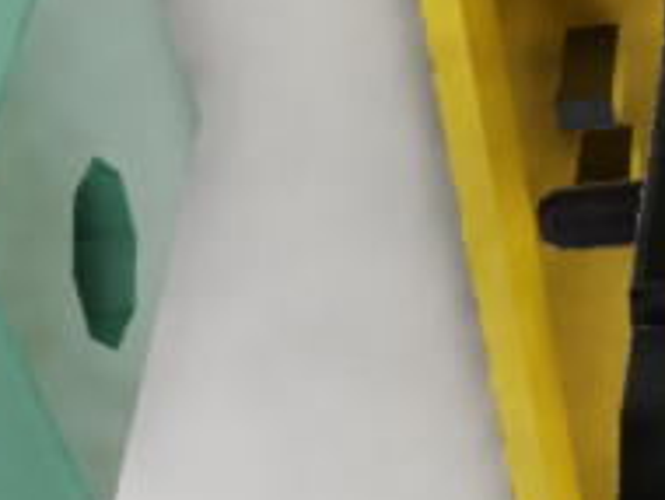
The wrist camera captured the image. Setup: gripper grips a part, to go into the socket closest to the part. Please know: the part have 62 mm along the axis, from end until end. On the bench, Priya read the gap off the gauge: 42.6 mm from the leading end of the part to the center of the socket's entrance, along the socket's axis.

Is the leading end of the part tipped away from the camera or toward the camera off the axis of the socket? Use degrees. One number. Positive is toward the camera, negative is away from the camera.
0
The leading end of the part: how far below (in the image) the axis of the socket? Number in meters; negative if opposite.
0.0003
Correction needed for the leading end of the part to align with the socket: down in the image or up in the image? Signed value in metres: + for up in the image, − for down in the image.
0.0003
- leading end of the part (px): (539, 221)
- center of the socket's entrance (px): (105, 253)
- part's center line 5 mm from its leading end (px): (592, 216)
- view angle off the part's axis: 82 degrees
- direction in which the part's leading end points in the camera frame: [-0.99, 0.11, 0.09]
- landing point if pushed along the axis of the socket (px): (97, 256)
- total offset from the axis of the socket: 0.0024 m
